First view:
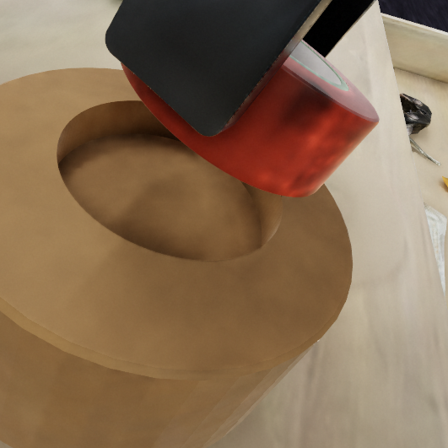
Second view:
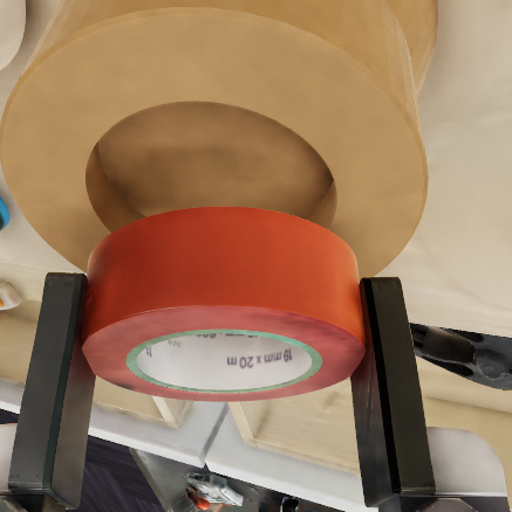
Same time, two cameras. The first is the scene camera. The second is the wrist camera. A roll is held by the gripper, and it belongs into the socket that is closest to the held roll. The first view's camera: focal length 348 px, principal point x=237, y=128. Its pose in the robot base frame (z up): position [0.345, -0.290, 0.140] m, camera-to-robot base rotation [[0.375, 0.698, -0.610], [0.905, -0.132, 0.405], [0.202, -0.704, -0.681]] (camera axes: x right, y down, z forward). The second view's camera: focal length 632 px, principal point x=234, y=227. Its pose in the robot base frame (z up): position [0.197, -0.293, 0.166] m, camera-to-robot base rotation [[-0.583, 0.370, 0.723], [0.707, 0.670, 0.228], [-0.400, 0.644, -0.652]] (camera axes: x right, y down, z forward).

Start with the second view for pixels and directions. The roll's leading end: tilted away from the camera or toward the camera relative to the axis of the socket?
Toward
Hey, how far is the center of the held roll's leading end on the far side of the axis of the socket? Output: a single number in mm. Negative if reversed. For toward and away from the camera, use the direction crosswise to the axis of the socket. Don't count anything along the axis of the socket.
2.7
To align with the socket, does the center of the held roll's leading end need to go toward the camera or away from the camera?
Toward
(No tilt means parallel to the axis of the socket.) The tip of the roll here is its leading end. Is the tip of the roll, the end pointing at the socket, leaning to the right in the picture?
No
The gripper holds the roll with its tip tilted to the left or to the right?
The tip is tilted to the left.
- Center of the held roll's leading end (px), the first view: x=228, y=106
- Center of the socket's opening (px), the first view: x=182, y=162
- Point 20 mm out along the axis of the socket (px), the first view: x=213, y=90
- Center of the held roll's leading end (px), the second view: x=222, y=273
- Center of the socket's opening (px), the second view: x=210, y=201
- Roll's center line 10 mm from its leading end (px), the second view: x=222, y=320
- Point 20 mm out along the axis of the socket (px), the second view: x=197, y=275
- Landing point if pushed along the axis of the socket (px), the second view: x=231, y=212
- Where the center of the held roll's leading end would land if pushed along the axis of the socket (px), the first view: x=202, y=162
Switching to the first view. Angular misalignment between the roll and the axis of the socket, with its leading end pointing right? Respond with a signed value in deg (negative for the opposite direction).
-12
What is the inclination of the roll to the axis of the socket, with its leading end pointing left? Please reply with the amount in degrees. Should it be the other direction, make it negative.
12
